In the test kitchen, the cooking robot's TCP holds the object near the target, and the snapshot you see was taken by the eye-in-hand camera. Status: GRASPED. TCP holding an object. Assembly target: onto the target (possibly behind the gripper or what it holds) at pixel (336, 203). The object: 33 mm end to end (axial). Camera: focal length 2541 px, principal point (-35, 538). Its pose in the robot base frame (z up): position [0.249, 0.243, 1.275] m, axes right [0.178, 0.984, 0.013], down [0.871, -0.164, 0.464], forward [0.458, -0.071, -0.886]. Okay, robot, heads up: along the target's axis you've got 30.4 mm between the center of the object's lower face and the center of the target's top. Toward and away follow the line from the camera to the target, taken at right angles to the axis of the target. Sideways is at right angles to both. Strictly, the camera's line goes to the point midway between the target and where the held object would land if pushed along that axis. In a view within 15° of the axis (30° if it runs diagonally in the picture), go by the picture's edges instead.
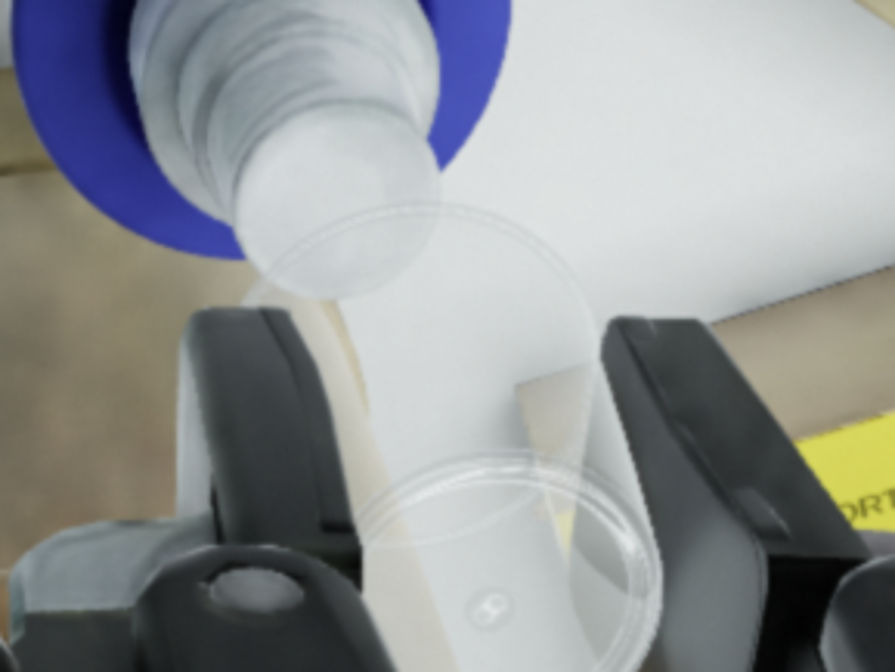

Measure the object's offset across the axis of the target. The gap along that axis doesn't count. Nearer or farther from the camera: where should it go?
nearer

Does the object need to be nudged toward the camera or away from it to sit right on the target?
Toward it

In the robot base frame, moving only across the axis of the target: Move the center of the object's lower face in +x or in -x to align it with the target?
-x
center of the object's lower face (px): (407, 379)
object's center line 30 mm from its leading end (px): (481, 585)

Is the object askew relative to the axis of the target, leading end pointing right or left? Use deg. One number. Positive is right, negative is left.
1

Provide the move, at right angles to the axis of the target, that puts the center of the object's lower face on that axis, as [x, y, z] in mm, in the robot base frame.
[-2.4, -0.5, 0.0]
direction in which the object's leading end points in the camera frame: [0.00, -0.48, 0.88]
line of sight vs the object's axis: 27 degrees
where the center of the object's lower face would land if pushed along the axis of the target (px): (346, 229)

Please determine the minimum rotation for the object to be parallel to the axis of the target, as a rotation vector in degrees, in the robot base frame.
[-1, -1, 0]
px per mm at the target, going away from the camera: 11.3
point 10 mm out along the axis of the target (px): (355, 247)
